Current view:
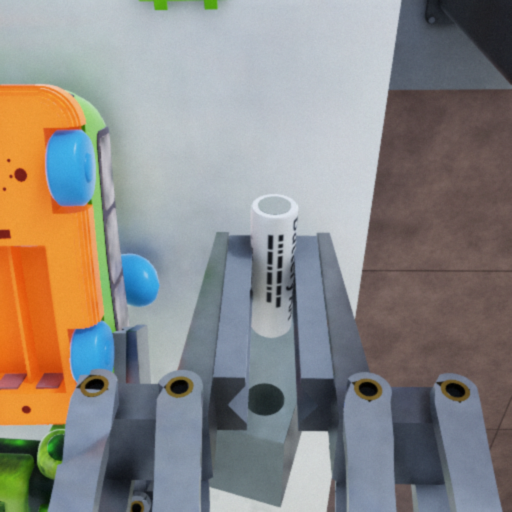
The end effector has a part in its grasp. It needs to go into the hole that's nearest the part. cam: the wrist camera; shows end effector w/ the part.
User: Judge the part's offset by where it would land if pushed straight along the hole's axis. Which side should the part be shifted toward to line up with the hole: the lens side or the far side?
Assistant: the lens side
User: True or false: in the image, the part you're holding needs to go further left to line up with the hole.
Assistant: True
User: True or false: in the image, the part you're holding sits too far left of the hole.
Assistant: False
